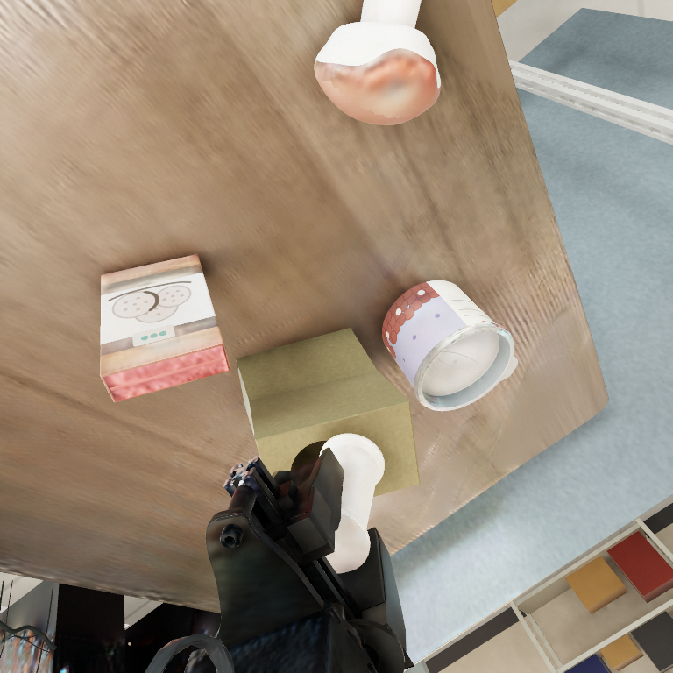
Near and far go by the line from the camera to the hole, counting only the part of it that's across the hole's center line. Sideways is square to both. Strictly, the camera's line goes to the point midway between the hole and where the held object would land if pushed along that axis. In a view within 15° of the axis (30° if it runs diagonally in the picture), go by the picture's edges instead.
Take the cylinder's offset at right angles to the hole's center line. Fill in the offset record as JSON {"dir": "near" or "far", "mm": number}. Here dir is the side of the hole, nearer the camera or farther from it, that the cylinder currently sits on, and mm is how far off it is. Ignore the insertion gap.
{"dir": "near", "mm": 4}
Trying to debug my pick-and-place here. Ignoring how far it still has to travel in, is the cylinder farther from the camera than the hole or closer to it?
Closer
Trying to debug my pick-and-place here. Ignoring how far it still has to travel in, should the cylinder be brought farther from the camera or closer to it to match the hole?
Farther
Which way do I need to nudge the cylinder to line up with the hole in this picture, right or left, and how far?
Left, 14 mm
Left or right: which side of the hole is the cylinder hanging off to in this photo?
right
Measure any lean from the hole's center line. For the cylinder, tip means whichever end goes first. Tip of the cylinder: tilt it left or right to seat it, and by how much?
Left by 26°
